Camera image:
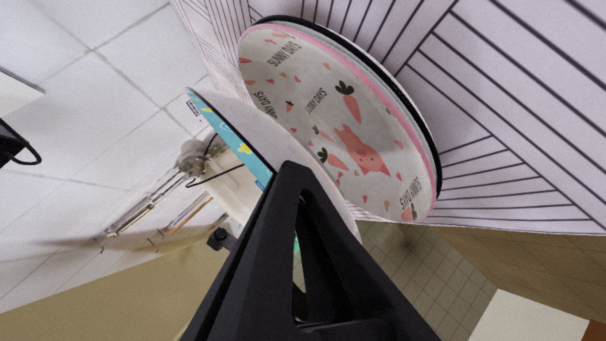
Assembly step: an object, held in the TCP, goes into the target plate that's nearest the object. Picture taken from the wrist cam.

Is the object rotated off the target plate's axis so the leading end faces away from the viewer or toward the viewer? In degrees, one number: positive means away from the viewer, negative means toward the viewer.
0
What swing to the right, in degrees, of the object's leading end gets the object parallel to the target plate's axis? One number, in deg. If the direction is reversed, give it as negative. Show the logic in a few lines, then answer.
Leading end at [299, 165]
10 mm back along its center line: [291, 173]
If it were straight, that would be at [291, 173]
The difference has a component of 0.7 px to the left
At about 1.11 px/mm, that's 0.7 / 1.11 = 0.6 mm
Its back end leans asin(0.6 / 10) = 3° that way, so its leading end points to the right
So: -3
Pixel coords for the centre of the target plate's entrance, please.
[318, 144]
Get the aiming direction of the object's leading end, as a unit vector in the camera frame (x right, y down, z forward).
[0.72, -0.66, 0.22]
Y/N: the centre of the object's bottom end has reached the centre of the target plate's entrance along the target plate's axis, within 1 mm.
No
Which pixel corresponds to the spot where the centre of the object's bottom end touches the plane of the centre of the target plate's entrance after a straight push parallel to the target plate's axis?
[316, 147]
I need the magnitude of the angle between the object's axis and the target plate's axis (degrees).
4
